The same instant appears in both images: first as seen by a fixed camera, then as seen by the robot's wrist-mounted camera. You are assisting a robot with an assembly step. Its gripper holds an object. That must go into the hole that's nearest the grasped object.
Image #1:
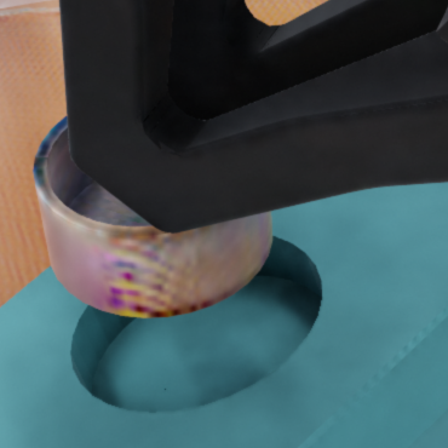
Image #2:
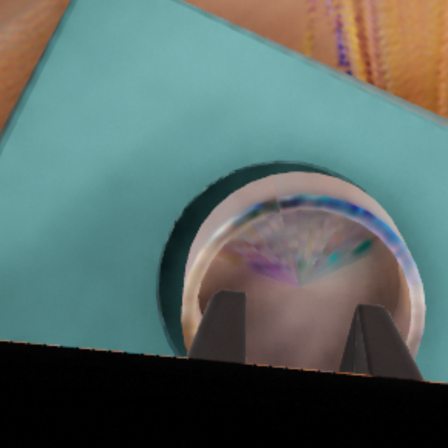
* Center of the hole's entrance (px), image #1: [193, 317]
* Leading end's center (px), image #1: [159, 238]
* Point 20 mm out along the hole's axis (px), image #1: [139, 191]
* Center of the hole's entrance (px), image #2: [283, 286]
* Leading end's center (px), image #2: [298, 282]
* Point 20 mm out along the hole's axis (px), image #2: [290, 294]
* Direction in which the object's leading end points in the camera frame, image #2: [-0.10, -0.17, 0.98]
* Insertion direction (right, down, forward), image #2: [-0.09, 0.07, 0.99]
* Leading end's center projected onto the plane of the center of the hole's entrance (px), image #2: [293, 278]
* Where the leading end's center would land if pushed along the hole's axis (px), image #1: [190, 309]
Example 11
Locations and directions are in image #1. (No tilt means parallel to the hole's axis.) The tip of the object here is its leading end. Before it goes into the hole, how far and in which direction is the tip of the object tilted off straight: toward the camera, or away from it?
8° away from the camera
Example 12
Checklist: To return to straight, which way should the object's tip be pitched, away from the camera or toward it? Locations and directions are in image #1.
The tip should be pitched 8° toward the camera.
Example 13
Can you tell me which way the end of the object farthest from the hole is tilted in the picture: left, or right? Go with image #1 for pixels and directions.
Right
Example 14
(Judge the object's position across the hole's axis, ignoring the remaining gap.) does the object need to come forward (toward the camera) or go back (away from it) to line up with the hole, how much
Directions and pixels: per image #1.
forward, 1.6 mm
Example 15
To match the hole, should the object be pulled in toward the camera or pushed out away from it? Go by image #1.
Pulled in
